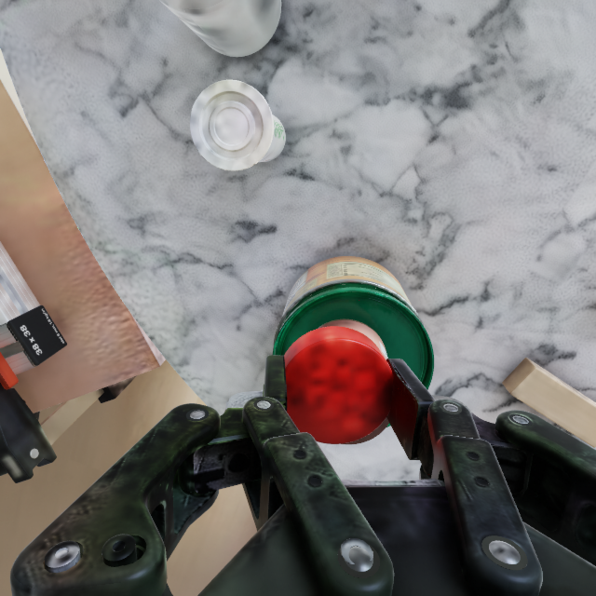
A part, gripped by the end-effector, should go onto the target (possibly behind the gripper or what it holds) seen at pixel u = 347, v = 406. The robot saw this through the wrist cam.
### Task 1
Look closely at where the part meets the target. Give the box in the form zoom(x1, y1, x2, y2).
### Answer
zoom(230, 210, 520, 500)
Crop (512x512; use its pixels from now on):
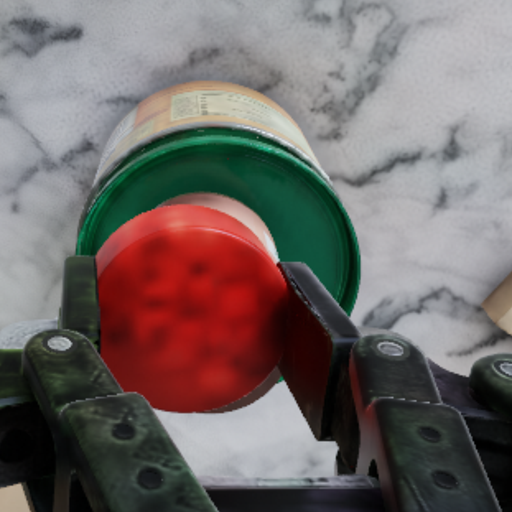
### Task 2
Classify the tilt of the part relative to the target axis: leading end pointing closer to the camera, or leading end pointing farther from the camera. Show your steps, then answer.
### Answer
If it were straight, the part would be seen about 29° from end-on
It's seen about 27° from end-on
Its tail end leans 29 - 27 = 2° closer to the camera, so its leading end points farther from the camera
Final answer: Farther
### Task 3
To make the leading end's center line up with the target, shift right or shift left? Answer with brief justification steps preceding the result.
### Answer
Leading end at (181, 295), target at (207, 346)
Gap along the axis ≈ 5.8 mm
Pushed straight on, it lands at (181, 283)
Its miss has a component of 23.6 px left
Scale that way ≈ 4.2 px/mm
Offset = 23.6 / 4.2 = 5.6 mm
Final answer: Right
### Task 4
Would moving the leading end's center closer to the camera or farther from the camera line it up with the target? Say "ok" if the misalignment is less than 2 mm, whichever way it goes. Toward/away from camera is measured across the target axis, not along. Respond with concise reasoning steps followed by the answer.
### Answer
Leading end at (181, 295), target at (207, 346)
Gap along the axis ≈ 5.8 mm
Pushed straight on, it lands at (181, 283)
Its miss has a component of 63.3 px closer to the camera
Scale that way ≈ 3.68 px/mm
Offset = 63.3 / 3.68 = 17.2 mm
Final answer: Farther
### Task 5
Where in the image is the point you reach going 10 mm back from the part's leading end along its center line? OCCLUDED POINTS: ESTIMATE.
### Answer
(187, 315)
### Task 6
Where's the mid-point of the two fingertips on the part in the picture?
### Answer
(179, 292)
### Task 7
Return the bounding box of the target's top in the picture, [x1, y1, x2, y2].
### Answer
[126, 271, 289, 415]
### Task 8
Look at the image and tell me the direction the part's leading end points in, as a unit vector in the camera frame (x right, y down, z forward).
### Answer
[-0.05, -0.26, 0.96]
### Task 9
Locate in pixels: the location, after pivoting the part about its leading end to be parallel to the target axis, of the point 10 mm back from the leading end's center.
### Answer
(181, 318)
